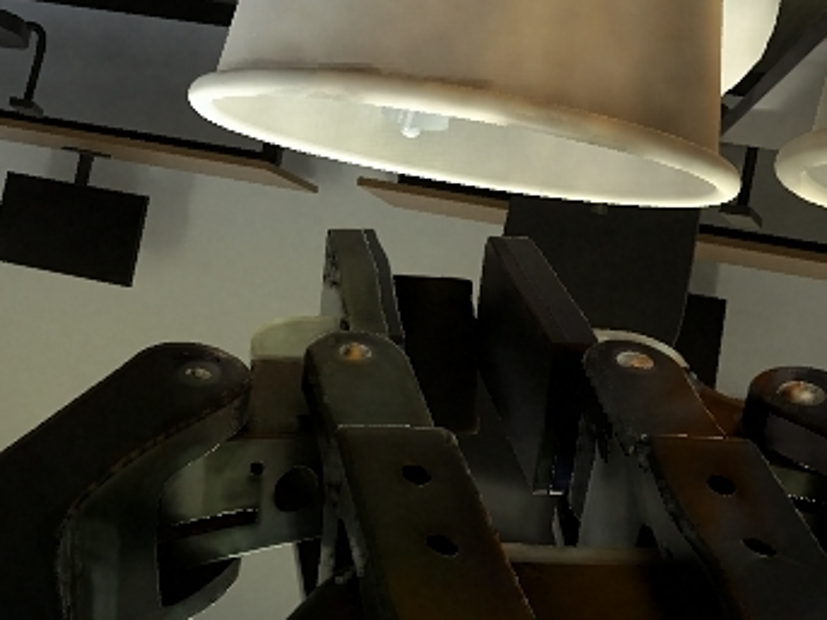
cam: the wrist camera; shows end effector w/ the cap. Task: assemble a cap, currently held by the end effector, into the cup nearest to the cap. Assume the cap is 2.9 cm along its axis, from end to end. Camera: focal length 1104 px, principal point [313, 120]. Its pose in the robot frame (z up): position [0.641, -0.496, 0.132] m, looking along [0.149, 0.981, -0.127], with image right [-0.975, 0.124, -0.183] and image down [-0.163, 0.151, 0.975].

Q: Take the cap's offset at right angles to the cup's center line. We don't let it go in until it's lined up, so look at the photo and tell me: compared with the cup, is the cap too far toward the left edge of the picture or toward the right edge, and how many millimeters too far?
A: Toward the left edge, 1.6 mm
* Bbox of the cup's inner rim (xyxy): [207, 96, 717, 204]

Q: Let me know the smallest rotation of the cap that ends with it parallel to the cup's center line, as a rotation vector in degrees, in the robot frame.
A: [-1, 8, 0]

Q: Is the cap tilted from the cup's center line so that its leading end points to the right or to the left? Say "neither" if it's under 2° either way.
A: Left
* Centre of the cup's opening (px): [453, 156]

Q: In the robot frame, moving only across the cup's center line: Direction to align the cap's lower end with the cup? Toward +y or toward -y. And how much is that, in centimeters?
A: Hard to tell from this view: somewhere between 0.40 cm -y and 1.00 cm +y. I'd look again from closer, or from another side.

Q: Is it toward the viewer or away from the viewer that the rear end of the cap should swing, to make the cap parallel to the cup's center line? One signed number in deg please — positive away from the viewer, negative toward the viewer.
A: 1.1

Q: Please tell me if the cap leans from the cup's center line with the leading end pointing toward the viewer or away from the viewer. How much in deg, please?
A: 1.1° away
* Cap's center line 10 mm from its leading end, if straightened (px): [412, 339]

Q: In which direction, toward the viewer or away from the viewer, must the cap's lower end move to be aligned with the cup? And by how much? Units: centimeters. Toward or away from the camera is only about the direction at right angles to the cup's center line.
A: Can't tell exactly from this view: probably between 0.90 cm toward and 0.60 cm away. I'd look again from closer, or from another side.
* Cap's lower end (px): [422, 276]
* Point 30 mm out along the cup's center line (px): [422, 338]
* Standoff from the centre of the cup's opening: 2.03 cm
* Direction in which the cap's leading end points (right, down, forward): [0.05, -0.99, 0.16]

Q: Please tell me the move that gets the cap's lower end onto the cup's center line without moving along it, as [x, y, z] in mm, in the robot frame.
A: [-1.6, 3.5, 0.0]
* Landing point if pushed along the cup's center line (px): [444, 152]
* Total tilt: 8.1°
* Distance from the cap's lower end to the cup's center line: 0.38 cm
